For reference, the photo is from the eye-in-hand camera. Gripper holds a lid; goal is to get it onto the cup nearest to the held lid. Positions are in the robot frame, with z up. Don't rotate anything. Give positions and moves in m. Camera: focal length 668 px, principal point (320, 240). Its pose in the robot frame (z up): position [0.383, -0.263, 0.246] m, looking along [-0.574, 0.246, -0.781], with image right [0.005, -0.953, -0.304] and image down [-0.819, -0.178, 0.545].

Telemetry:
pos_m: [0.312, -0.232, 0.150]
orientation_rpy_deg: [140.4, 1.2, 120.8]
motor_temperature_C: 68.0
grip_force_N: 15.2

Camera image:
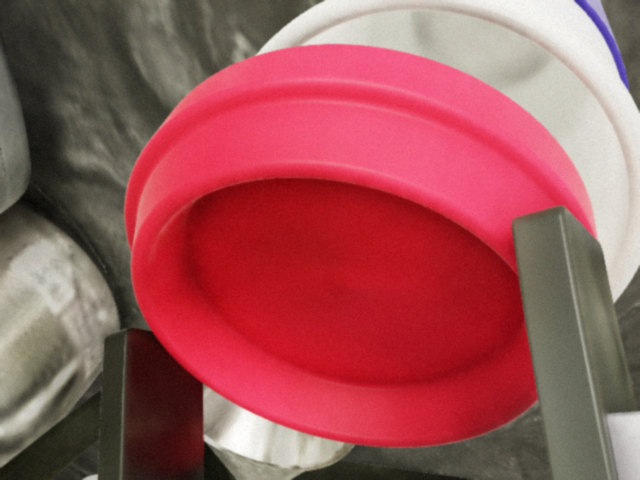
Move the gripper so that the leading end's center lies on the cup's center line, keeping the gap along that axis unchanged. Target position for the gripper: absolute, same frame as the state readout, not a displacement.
[0.317, -0.242, 0.150]
